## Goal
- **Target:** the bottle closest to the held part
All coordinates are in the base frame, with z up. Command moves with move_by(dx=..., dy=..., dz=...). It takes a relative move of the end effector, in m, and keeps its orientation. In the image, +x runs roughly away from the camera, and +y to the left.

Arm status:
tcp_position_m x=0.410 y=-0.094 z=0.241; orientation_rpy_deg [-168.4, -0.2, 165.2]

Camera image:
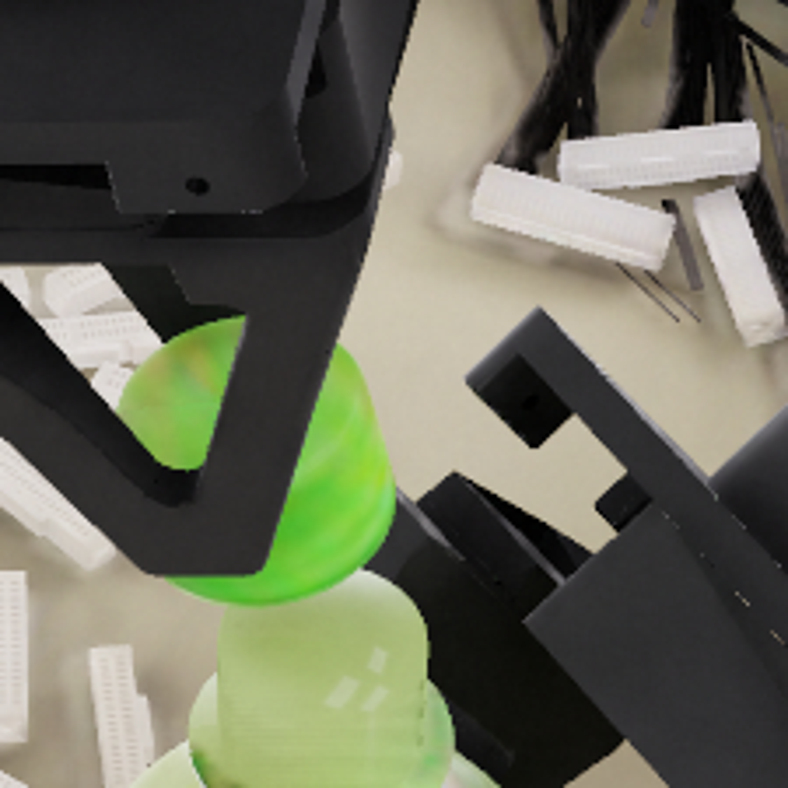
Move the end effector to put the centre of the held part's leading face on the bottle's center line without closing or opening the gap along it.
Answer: move_by(dx=-0.013, dy=-0.005, dz=0.000)
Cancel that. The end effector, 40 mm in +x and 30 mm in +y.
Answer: move_by(dx=0.040, dy=0.030, dz=0.000)
